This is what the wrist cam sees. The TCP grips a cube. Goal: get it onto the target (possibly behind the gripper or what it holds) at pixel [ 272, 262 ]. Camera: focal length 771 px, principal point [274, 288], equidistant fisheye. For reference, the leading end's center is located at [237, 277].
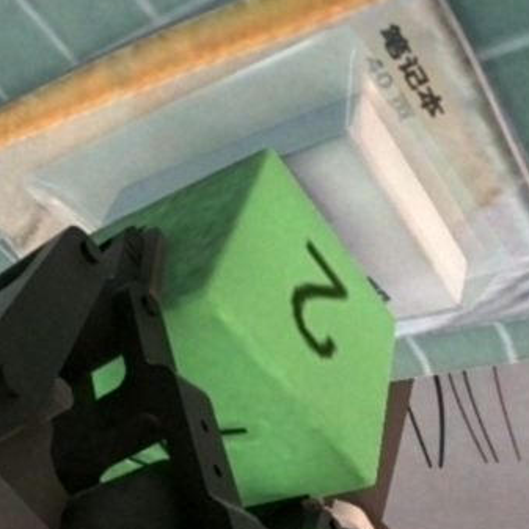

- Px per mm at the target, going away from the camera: 1.9
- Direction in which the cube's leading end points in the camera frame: [0.20, -0.61, 0.77]
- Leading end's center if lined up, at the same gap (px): [258, 298]
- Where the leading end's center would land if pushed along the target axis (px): [251, 241]
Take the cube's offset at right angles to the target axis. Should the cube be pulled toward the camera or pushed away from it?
pushed
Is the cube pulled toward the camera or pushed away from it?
pulled
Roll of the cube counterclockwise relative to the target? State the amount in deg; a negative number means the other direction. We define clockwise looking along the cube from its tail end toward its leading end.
-1
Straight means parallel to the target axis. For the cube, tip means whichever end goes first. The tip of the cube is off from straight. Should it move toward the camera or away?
toward
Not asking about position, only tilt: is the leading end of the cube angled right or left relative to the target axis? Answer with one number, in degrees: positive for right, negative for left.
-1
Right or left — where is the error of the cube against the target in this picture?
Left
